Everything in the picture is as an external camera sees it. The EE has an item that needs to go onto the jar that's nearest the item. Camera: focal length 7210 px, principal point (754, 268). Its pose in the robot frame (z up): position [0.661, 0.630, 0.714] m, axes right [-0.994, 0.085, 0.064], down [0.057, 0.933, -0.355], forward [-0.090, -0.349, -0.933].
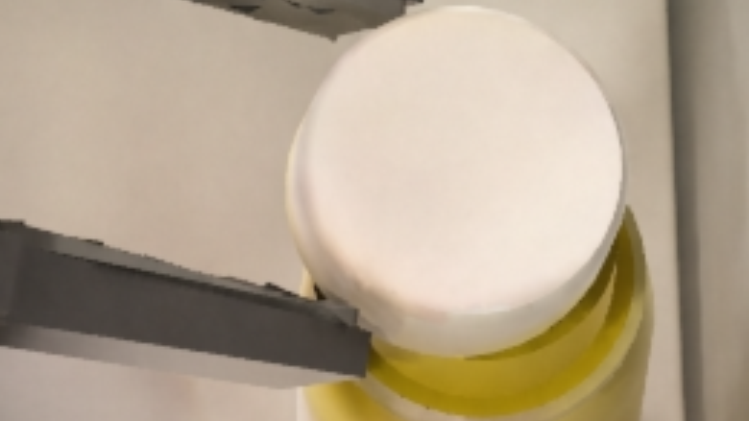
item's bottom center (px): (449, 197)
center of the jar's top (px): (483, 232)
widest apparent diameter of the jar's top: 272 px
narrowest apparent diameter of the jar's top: 252 px
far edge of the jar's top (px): (492, 106)
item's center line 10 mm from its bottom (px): (462, 172)
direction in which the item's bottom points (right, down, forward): [-0.16, 0.23, 0.96]
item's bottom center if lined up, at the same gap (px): (484, 212)
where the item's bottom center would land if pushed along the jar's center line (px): (448, 217)
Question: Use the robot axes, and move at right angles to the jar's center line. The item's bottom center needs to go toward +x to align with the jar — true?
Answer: no
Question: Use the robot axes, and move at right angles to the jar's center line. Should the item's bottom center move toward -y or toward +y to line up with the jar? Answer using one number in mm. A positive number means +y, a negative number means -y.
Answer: 1.7
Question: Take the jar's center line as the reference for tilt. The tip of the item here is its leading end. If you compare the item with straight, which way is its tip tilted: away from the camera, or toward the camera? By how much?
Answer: Away from the camera, 7 degrees
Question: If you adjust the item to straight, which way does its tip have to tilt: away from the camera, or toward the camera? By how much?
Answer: Toward the camera, 7 degrees
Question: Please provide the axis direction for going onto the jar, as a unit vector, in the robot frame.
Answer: [0.00, 0.00, -1.00]
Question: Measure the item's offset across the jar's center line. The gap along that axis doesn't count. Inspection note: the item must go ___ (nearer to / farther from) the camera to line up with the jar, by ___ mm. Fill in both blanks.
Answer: Nearer to, 1.2 mm
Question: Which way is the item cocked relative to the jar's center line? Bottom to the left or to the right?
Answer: left
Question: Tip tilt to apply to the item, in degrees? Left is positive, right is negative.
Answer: -6°
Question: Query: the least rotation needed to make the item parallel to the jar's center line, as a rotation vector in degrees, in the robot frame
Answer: [8, 5, 0]
